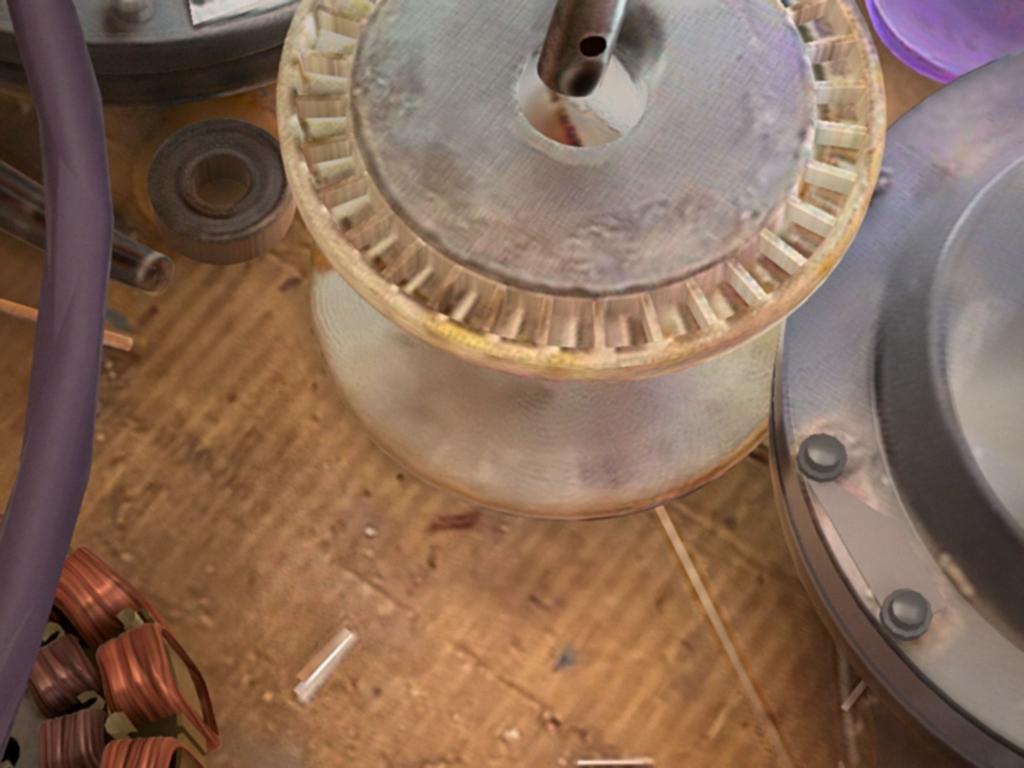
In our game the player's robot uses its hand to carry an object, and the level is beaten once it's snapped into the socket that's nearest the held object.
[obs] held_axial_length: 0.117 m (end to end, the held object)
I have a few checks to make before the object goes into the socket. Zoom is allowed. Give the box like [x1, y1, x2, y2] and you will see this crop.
[410, 0, 710, 300]
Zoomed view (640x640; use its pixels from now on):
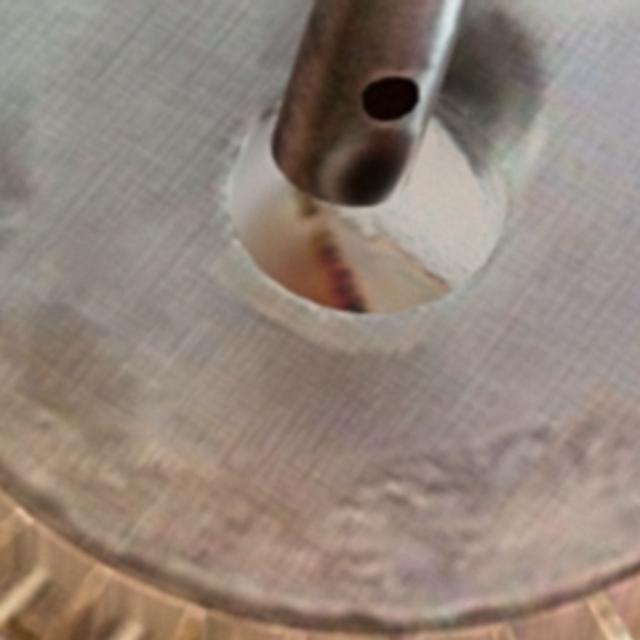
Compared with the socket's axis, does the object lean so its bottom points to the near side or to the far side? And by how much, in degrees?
near side, 17 degrees
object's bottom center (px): (339, 160)
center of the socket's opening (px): (367, 193)
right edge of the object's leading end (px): (409, 176)
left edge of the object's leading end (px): (269, 144)
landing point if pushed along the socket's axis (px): (336, 191)
